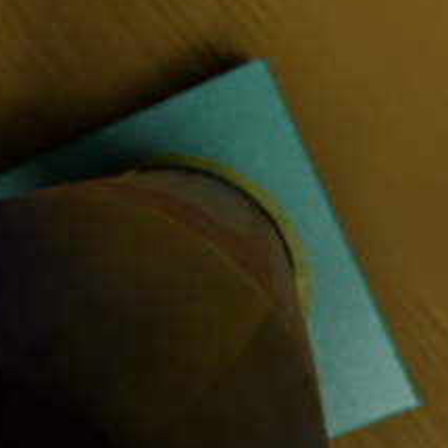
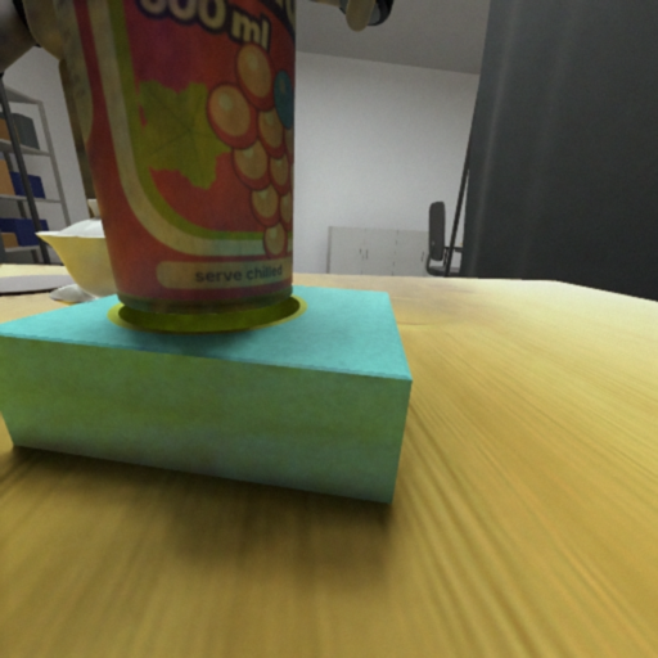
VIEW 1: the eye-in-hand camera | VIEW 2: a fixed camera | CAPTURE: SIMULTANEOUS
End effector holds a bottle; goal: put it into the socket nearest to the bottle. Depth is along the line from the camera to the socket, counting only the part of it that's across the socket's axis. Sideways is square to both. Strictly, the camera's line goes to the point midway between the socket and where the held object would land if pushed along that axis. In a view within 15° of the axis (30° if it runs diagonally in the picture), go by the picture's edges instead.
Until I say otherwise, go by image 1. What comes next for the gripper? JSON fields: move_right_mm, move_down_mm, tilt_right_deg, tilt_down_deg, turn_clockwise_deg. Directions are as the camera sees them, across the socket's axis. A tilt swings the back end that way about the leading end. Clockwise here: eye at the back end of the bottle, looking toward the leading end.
{"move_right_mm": -0.9, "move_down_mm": 1.0, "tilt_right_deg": 0, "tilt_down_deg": 1, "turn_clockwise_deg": 0}
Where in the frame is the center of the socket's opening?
[169, 290]
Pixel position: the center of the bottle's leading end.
[171, 290]
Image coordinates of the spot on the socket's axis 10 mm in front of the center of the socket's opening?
[166, 297]
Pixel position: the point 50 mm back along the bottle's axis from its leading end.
[146, 326]
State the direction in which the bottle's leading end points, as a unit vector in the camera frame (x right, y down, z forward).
[0.18, 0.03, 0.98]
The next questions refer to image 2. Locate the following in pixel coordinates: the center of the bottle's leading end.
[213, 291]
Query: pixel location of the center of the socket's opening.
[218, 303]
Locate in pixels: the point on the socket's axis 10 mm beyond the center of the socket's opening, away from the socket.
[216, 279]
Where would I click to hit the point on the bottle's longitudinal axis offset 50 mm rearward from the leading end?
[201, 153]
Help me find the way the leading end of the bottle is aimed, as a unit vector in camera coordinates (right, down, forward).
[-0.05, 0.94, 0.35]
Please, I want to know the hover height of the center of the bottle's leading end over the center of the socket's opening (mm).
5 mm
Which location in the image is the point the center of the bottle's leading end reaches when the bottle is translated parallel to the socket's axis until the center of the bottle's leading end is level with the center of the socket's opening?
[214, 303]
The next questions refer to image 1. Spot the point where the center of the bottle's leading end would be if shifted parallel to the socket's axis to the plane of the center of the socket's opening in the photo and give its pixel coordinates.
[172, 287]
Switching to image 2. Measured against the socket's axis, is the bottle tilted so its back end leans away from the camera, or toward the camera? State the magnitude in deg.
Toward, 1°
